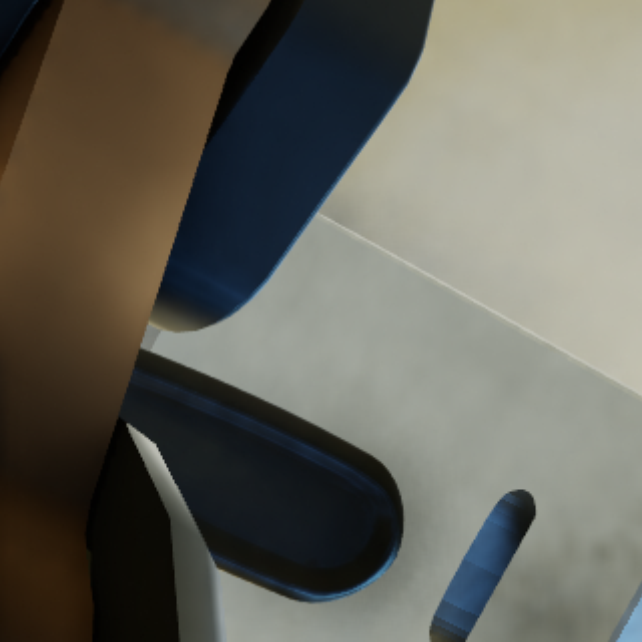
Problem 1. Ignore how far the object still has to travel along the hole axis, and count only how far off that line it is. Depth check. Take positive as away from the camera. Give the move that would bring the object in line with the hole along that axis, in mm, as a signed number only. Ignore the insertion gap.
-4.9
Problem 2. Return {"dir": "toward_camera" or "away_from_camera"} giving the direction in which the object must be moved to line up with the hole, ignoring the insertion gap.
{"dir": "toward_camera"}
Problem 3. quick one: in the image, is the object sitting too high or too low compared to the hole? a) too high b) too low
b
